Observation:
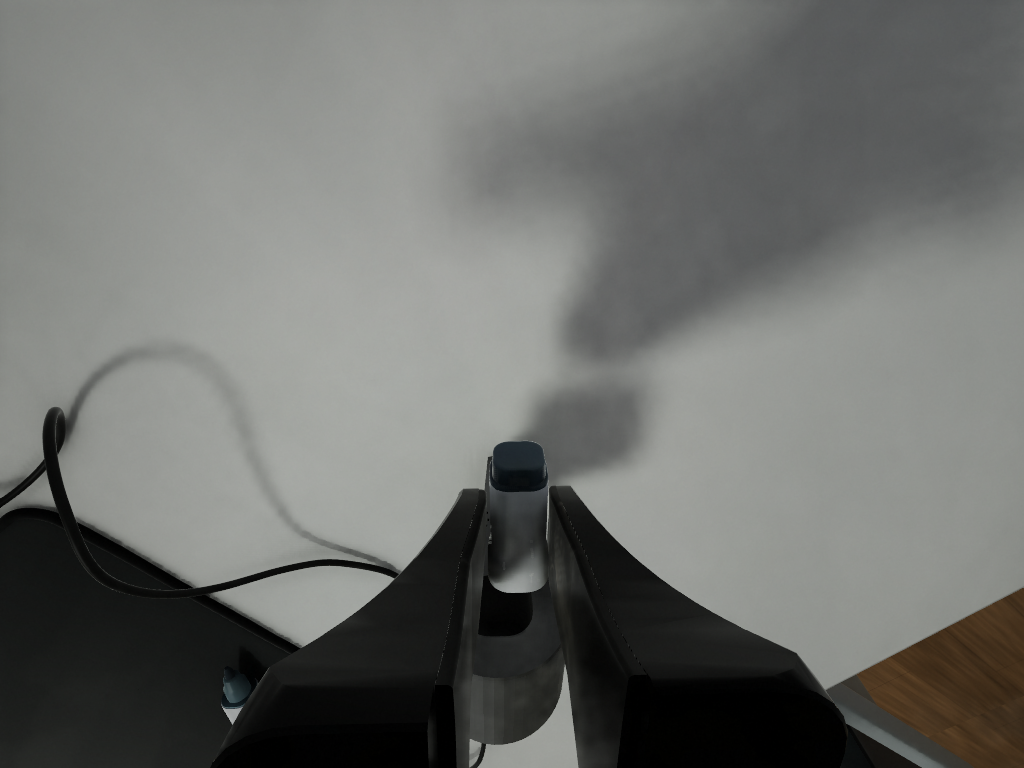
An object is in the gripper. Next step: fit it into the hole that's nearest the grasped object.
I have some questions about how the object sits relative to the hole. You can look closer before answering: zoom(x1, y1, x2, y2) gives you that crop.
zoom(400, 370, 690, 660)
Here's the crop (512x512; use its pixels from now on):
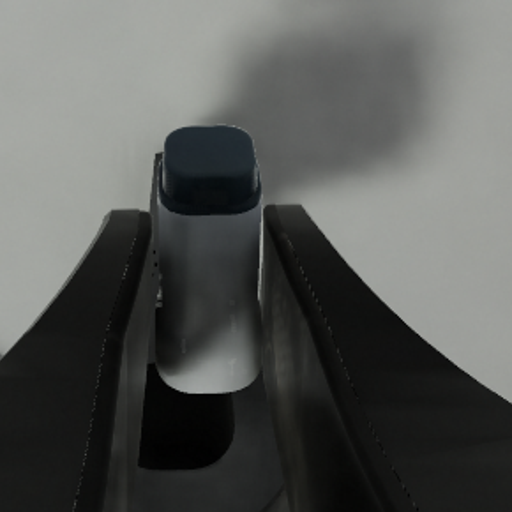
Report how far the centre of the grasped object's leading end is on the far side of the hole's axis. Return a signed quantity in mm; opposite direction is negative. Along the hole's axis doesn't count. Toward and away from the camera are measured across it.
+0.1
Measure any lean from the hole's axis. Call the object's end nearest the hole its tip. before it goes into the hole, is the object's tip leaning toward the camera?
yes
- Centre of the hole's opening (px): (173, 412)
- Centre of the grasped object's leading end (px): (208, 348)
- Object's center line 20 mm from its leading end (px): (208, 244)
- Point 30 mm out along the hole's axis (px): (174, 273)
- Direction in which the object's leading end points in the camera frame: [0.00, 0.89, 0.45]
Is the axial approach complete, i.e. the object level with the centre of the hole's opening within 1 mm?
No
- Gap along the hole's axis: 14.7 mm
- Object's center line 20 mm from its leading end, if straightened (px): (211, 248)
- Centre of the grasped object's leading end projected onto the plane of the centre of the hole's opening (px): (205, 412)
